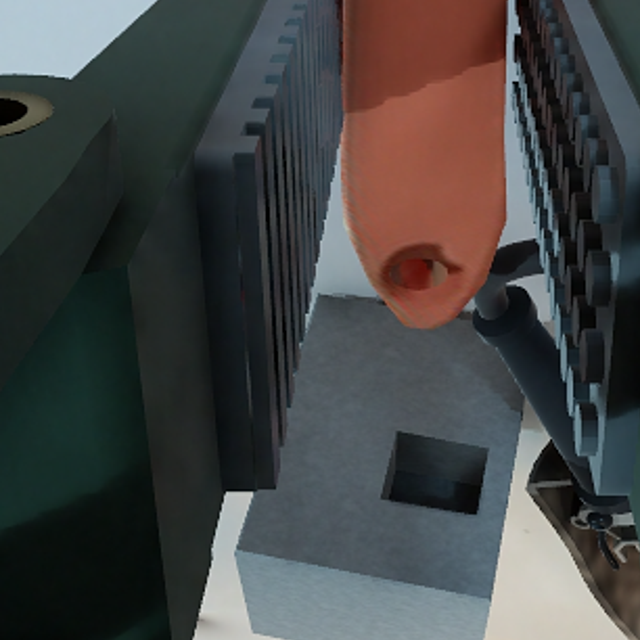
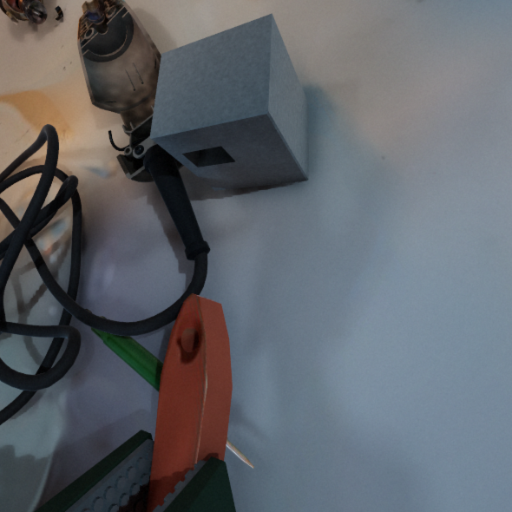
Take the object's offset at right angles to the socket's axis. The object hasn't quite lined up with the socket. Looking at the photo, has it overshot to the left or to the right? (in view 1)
It has overshot to the left.
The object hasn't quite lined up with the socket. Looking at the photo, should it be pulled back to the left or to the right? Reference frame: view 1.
It should be pulled back to the right.
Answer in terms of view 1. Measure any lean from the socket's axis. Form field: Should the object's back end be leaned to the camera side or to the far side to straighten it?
The back end should be leaned 5° to the far side.
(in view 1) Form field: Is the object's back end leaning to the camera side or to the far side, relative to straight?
The back end leans 5° to the camera side.
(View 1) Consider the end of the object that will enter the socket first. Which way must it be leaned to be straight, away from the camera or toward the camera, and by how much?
Toward the camera, 5°
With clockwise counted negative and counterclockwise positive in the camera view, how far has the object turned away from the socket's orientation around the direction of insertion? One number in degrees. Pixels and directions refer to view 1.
+12°
